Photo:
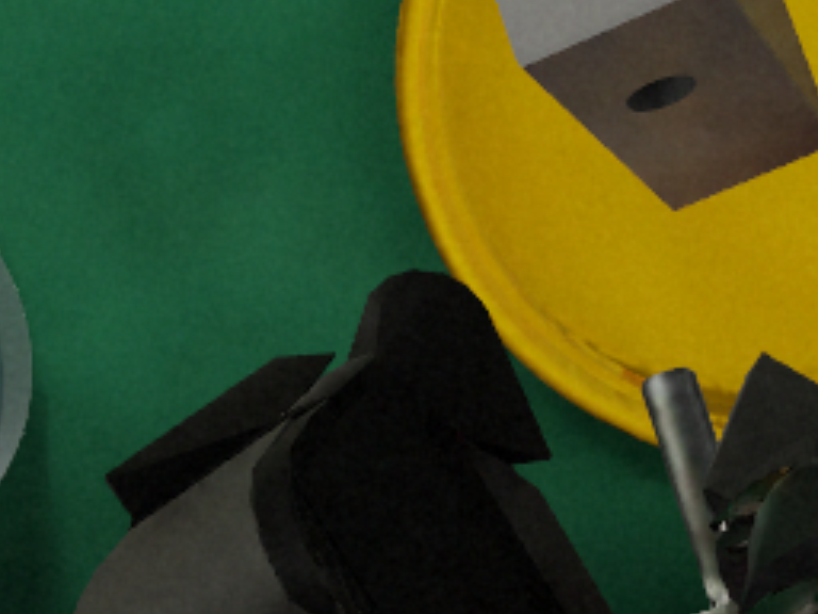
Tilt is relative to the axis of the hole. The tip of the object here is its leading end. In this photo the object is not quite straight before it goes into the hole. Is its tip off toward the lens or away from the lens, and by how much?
Toward the lens, 7°
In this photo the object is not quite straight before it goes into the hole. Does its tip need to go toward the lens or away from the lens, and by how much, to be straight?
Away from the lens, 7°
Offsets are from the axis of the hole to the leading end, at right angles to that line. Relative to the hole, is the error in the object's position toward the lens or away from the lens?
Away from the lens
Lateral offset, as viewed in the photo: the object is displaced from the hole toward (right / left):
Left
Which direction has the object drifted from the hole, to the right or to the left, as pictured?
It has drifted to the left.
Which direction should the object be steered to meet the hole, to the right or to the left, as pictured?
It should be steered to the right.
